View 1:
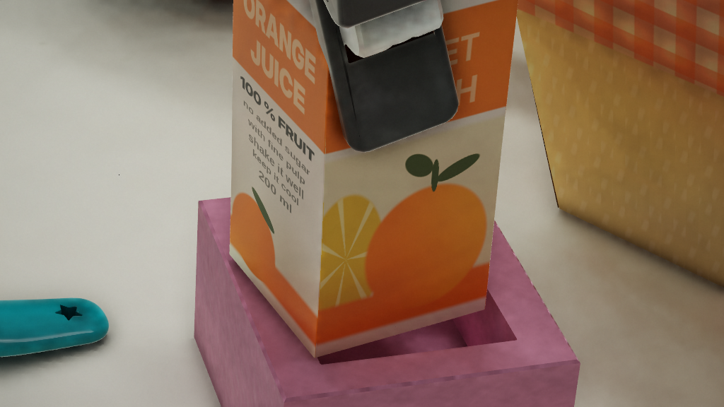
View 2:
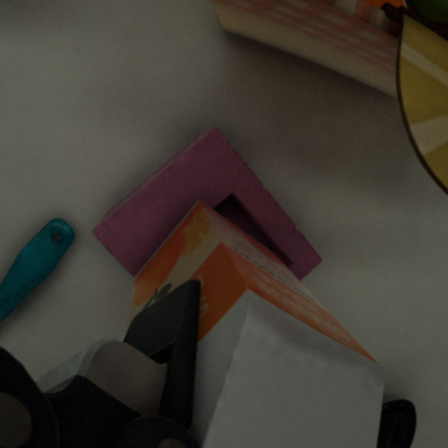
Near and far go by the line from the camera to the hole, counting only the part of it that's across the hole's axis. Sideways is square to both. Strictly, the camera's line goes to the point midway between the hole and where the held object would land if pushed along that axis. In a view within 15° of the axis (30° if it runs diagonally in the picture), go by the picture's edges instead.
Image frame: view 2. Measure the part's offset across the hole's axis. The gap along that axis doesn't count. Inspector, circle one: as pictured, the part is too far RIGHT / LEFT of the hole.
Left
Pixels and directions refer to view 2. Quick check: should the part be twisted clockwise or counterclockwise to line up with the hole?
clockwise
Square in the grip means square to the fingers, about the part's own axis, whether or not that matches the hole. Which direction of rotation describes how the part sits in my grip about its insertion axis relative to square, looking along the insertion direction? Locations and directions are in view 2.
Counterclockwise
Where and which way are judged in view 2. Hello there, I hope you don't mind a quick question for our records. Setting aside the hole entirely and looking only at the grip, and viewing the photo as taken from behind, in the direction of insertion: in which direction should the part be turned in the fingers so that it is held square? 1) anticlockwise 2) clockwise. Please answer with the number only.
2
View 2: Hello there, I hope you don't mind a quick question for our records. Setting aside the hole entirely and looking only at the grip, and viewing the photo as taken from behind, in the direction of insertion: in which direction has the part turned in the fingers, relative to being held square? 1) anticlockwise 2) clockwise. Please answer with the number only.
1
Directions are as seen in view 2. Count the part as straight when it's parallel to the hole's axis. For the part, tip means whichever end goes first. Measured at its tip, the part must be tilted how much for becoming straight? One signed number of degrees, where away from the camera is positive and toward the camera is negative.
+2°
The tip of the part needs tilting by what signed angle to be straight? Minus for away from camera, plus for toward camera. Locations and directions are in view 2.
-2°
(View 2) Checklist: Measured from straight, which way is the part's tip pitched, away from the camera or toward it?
The tip is pitched 2° toward the camera.
